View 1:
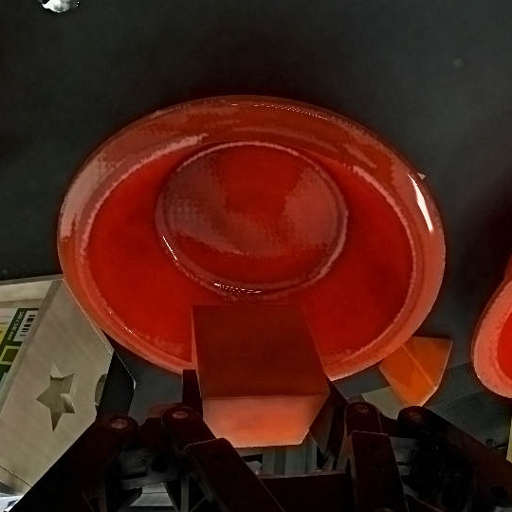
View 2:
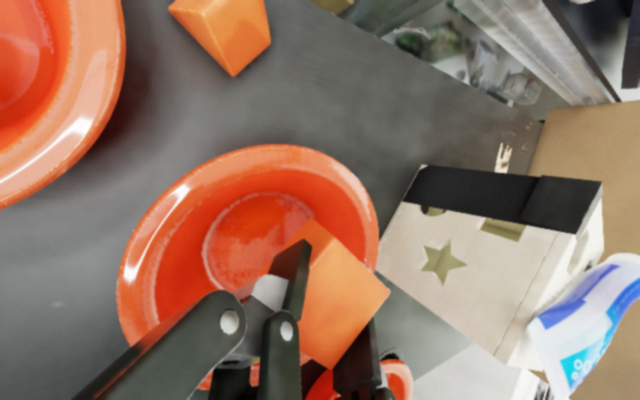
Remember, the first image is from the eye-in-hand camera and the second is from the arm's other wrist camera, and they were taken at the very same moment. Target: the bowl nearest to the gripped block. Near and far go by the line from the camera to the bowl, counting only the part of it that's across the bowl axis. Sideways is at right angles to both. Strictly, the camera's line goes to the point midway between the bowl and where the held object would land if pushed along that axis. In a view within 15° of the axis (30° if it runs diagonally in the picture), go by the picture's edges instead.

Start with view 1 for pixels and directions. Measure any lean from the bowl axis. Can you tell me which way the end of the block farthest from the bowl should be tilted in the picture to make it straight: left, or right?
Left

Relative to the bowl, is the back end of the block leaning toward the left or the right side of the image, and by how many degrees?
Toward the right side, 10.0 degrees

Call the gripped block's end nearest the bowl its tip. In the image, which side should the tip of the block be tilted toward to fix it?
Right

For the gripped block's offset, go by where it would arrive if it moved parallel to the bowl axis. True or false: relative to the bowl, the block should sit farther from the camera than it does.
False

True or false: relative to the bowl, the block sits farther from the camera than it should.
True
